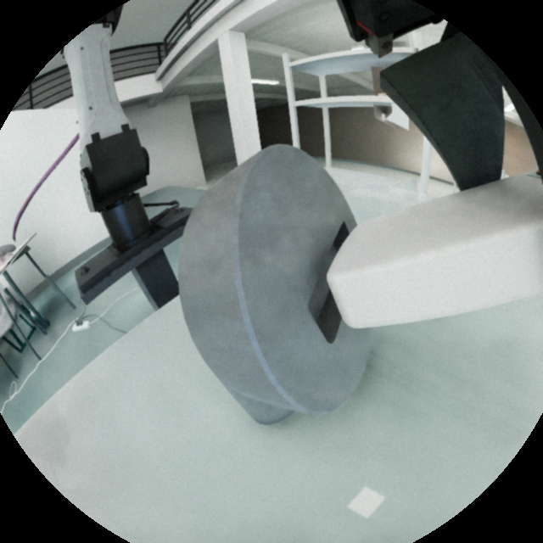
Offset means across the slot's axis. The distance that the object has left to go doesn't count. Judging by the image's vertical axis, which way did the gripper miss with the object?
Up
